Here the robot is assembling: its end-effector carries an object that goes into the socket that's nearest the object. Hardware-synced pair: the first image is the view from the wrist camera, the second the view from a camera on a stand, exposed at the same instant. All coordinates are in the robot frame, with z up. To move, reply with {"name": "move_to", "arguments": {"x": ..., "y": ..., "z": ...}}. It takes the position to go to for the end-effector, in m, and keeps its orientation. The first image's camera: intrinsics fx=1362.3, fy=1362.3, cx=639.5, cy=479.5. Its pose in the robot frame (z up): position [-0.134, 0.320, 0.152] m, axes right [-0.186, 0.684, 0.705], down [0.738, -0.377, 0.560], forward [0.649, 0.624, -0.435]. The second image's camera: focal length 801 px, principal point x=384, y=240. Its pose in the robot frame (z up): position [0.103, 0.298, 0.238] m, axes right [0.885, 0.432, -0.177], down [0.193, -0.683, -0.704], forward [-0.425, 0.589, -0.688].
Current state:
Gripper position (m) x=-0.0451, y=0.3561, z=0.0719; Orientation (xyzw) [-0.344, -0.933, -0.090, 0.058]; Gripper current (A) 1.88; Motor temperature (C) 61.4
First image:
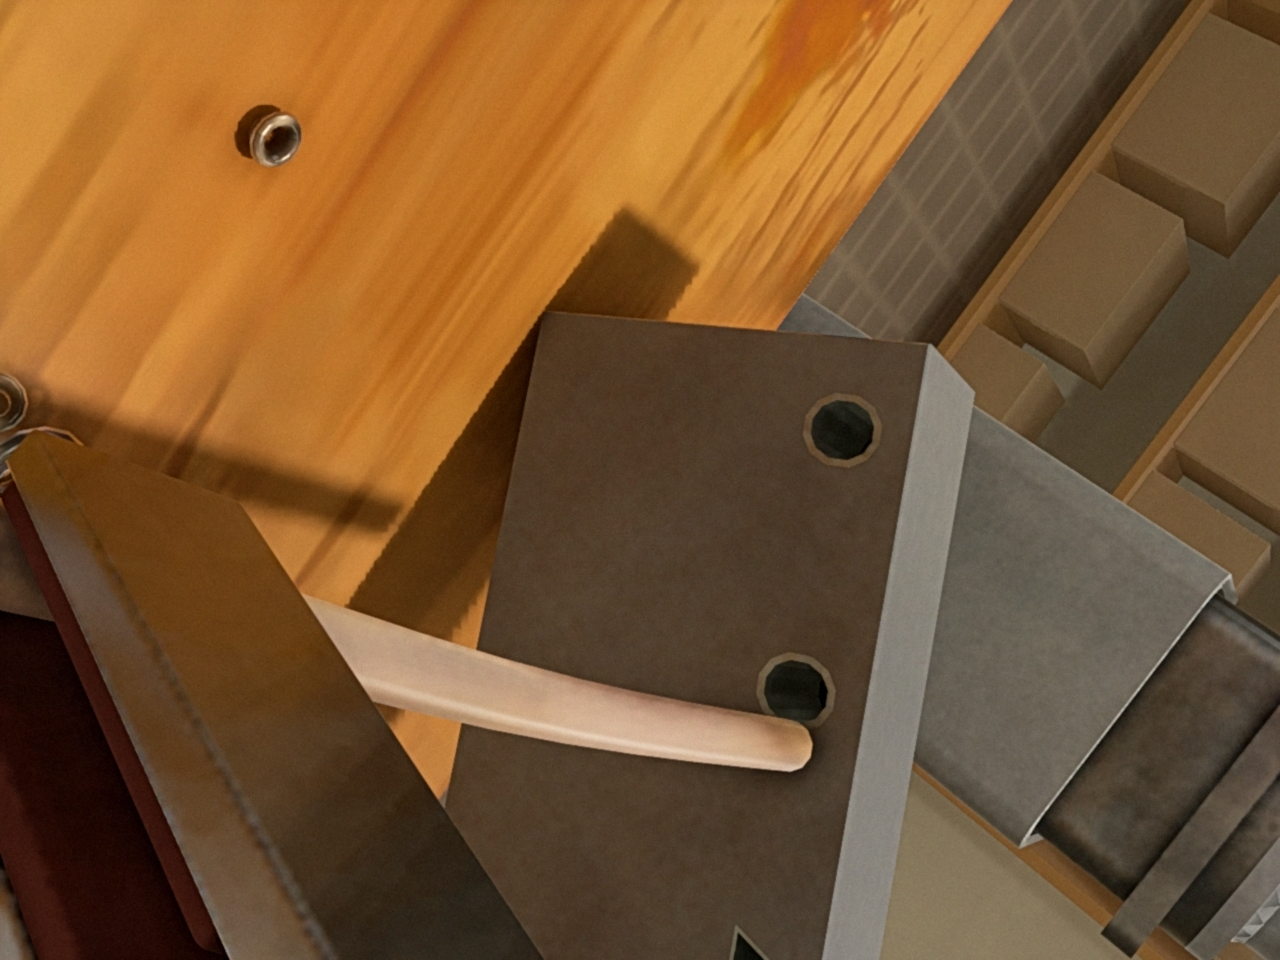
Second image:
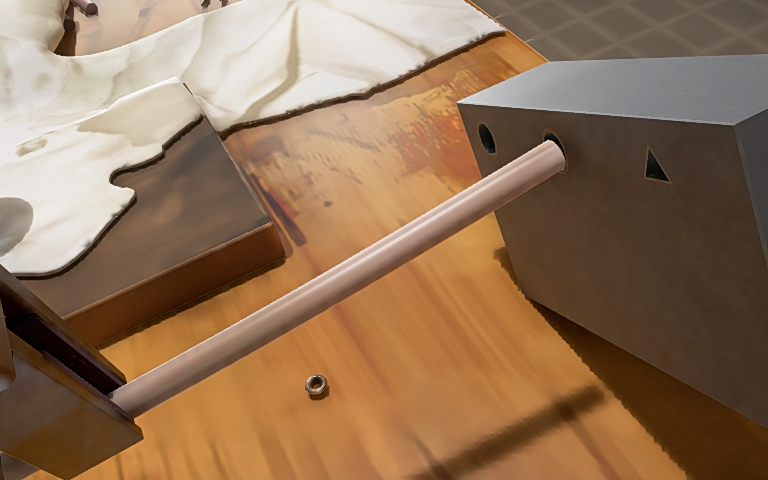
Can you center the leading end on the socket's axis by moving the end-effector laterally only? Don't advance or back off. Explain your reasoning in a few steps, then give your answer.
Now at x=-0.0451, y=0.3561, z=0.0719
Move by x=-0.0056, y=0.0044, z=-0.0057
x: -0.0451 - 0.0056 = -0.0507
y: 0.3561 + 0.0044 = 0.3605
z: 0.0719 - 0.0057 = 0.0662
Final answer: {"name": "move_to", "arguments": {"x": -0.0507, "y": 0.3605, "z": 0.0662}}
